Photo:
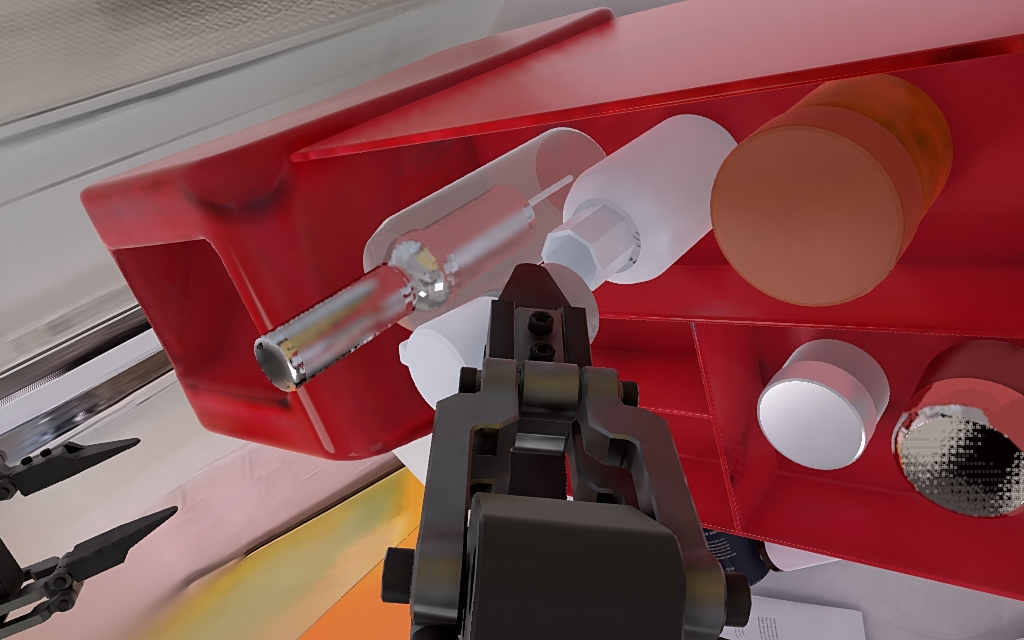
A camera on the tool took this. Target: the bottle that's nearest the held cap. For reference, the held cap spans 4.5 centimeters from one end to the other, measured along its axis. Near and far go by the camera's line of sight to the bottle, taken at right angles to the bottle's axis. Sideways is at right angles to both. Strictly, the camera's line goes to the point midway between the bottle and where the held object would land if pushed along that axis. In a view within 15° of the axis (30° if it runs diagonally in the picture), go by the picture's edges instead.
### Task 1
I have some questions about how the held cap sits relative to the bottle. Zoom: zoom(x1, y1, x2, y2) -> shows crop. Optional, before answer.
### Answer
zoom(360, 130, 740, 510)
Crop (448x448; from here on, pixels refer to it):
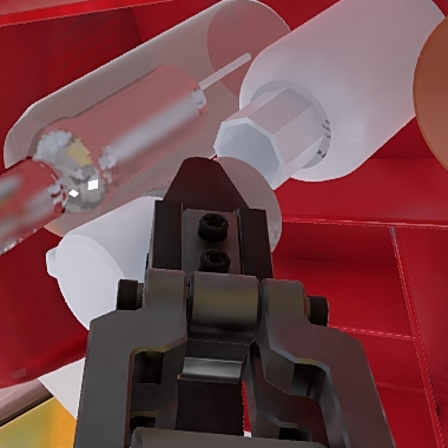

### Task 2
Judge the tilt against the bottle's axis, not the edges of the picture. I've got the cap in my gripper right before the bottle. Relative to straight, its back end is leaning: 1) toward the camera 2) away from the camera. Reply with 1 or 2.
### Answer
2

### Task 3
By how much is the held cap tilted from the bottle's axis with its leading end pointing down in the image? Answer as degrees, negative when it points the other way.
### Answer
7.6

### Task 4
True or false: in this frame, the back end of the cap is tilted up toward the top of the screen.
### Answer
True

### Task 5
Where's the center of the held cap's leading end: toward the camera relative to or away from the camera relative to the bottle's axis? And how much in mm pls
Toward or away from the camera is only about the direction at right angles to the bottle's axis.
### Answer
3 mm toward

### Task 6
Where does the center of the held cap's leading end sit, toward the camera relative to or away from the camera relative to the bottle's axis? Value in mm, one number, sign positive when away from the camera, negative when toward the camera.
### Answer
-3
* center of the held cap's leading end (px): (240, 207)
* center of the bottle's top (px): (248, 155)
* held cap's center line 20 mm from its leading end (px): (178, 241)
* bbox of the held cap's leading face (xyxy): [198, 154, 284, 258]
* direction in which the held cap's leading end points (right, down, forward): [0.69, -0.37, 0.63]

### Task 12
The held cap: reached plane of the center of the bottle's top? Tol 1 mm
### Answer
no
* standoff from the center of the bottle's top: 16 mm
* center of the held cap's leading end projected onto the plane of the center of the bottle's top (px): (276, 177)
